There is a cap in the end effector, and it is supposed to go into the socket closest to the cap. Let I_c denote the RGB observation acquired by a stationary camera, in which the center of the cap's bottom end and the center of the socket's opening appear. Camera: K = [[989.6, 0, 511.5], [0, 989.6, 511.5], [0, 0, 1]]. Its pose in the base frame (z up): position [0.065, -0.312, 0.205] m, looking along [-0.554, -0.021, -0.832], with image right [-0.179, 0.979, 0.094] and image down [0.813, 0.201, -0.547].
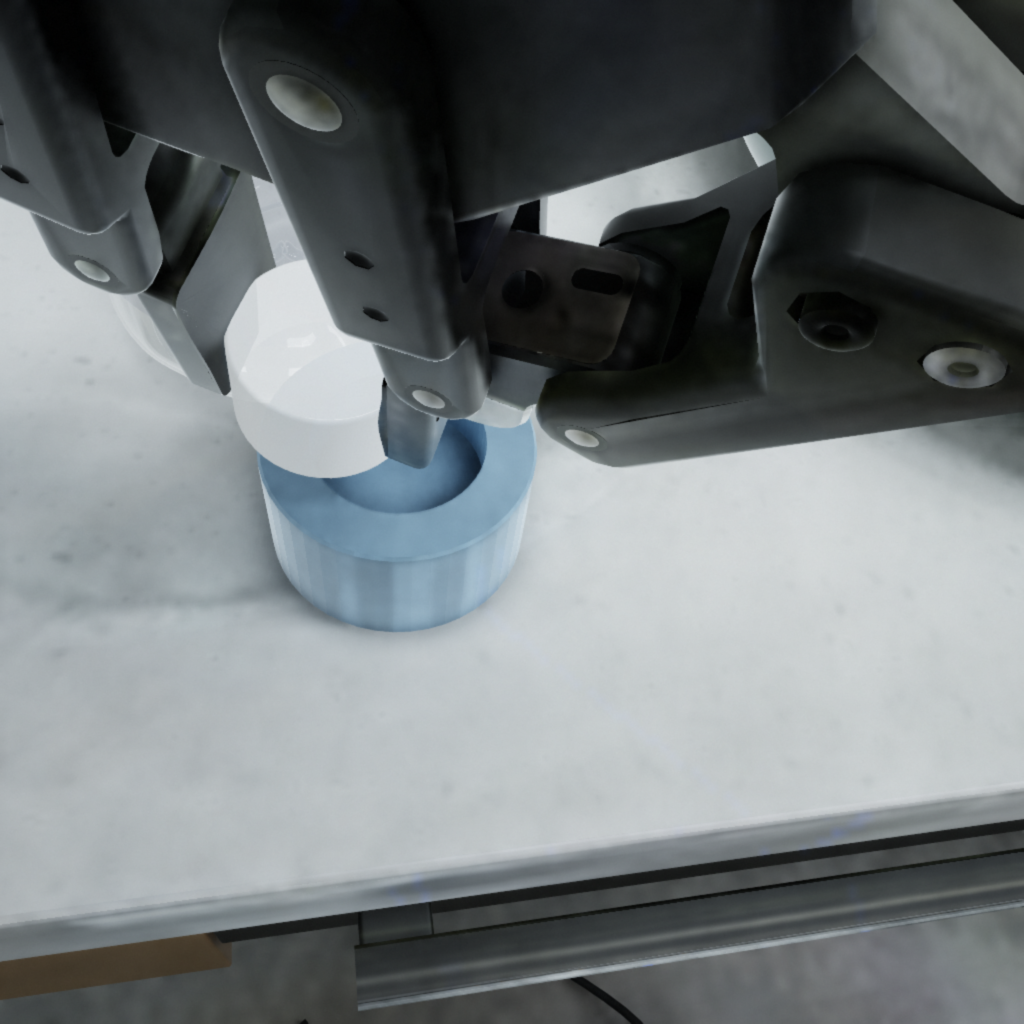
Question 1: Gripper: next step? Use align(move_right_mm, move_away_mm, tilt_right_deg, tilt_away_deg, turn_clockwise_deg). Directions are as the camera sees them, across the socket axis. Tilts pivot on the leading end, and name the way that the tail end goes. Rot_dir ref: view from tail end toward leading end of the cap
align(11.8, -2.1, -4, 9, 0)
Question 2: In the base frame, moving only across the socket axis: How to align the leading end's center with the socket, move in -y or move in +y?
+y
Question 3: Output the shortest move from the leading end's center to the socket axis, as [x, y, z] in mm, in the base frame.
[-1.5, 11.8, 0.0]
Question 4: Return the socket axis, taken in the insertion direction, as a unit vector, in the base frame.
[0.00, 0.00, -1.00]
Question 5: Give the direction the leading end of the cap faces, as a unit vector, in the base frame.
[-0.14, -0.11, -0.98]
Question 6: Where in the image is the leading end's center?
x=326, y=397
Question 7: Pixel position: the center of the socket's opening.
x=398, y=439
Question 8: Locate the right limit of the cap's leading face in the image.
x=416, y=397
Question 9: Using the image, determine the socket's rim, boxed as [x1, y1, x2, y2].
[309, 372, 486, 513]
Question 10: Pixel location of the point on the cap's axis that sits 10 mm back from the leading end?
x=326, y=364
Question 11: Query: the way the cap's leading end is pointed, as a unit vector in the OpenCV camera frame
[-0.17, 0.41, 0.90]
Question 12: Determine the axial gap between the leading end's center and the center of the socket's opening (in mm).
9
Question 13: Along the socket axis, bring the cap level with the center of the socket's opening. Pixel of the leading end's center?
x=329, y=432
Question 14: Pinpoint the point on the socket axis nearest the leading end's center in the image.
x=398, y=404
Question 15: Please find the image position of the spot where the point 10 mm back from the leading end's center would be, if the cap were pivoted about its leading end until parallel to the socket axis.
x=322, y=356
